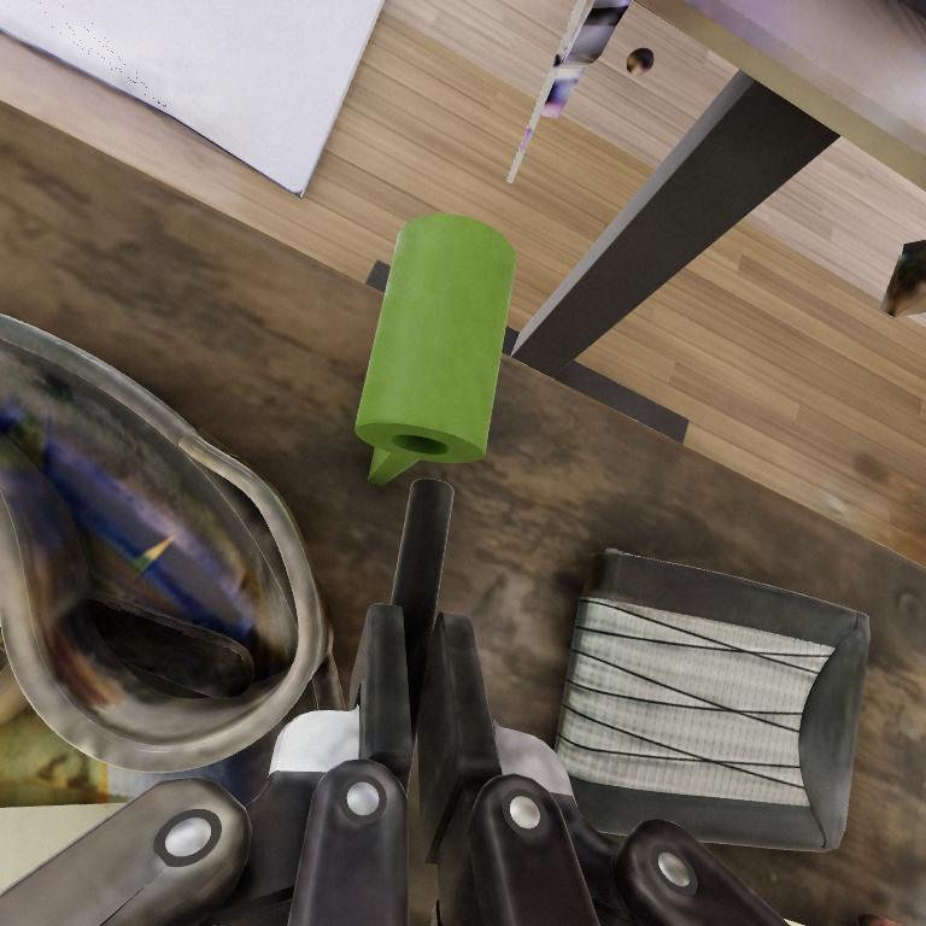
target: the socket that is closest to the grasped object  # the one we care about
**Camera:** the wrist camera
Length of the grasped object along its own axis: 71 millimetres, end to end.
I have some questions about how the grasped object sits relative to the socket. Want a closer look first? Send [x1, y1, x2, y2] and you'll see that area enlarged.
[240, 390, 530, 680]
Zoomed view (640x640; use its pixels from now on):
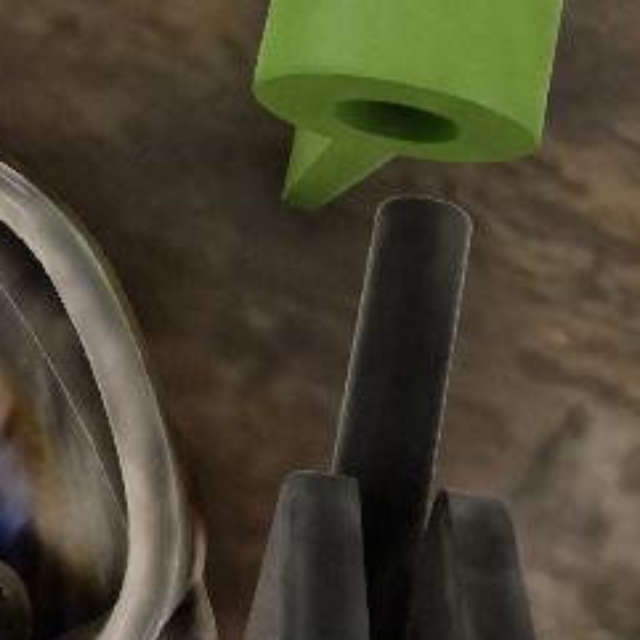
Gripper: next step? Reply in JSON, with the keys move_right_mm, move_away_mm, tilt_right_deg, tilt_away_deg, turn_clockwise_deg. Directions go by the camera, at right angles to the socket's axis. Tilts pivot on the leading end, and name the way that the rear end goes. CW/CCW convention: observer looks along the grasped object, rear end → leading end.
{"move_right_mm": -4.8, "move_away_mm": 2.9, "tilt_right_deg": -1, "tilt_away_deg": 2, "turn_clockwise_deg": 0}
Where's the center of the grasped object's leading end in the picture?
[426, 204]
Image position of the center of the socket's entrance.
[395, 122]
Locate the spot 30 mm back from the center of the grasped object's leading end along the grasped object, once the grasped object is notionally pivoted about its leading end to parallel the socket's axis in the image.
[372, 498]
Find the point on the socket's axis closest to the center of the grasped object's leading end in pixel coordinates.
[380, 200]
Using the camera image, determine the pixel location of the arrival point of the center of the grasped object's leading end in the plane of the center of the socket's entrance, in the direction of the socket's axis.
[441, 124]
